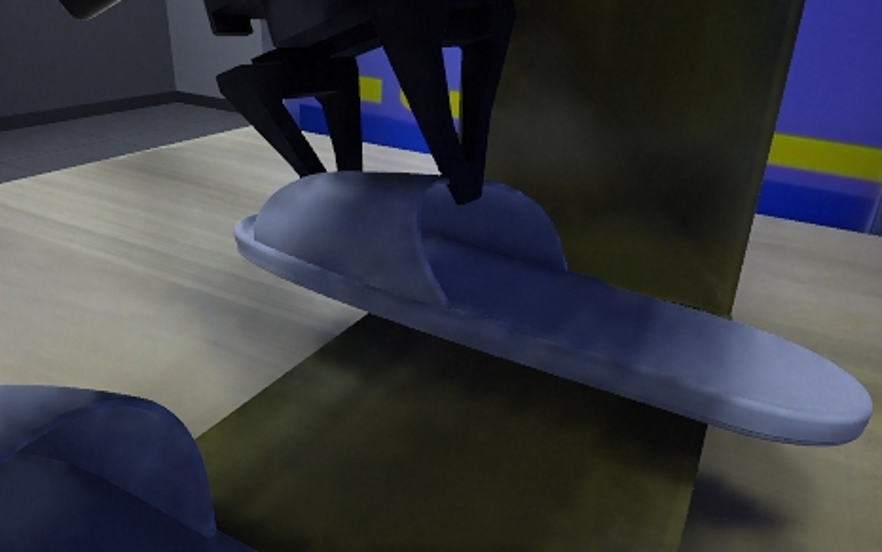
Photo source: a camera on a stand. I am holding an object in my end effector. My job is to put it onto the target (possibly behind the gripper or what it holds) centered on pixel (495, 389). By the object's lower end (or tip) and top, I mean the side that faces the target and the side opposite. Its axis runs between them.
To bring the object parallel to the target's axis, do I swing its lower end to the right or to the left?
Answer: right
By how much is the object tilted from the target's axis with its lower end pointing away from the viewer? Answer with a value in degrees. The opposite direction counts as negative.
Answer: -10
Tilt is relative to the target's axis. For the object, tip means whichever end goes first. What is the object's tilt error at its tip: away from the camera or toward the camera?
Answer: The tip is off by 10° toward the camera.
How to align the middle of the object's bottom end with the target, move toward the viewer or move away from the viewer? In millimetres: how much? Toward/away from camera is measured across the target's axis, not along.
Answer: toward, 28.8 mm
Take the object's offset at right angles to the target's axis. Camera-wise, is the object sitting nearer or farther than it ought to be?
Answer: farther
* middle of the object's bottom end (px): x=505, y=310
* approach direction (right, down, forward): [-0.05, 0.92, 0.38]
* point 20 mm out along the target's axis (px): x=499, y=343
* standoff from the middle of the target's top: 18.7 mm
